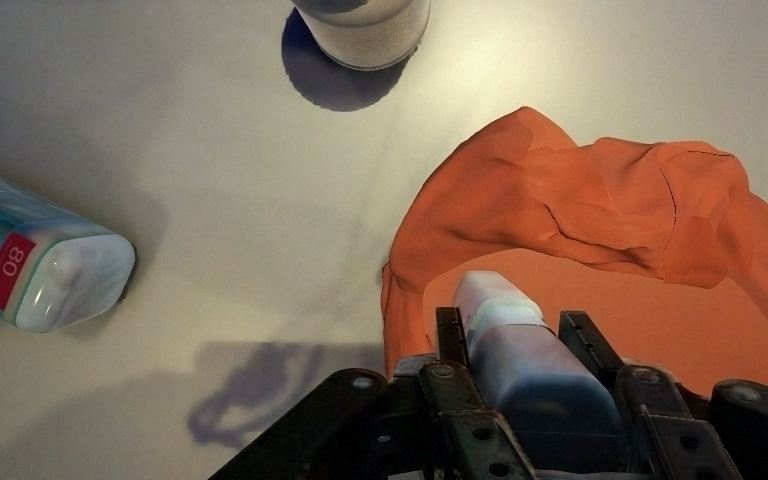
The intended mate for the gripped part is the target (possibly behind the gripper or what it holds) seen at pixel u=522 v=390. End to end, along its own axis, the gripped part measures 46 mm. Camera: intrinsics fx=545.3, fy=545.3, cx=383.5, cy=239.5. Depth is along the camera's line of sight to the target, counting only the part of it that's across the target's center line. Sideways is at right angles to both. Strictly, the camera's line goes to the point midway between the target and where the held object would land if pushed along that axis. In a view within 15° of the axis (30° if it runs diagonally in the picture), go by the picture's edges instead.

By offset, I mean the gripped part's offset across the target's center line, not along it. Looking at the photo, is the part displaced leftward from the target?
Yes

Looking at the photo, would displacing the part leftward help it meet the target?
No

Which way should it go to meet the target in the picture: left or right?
Right
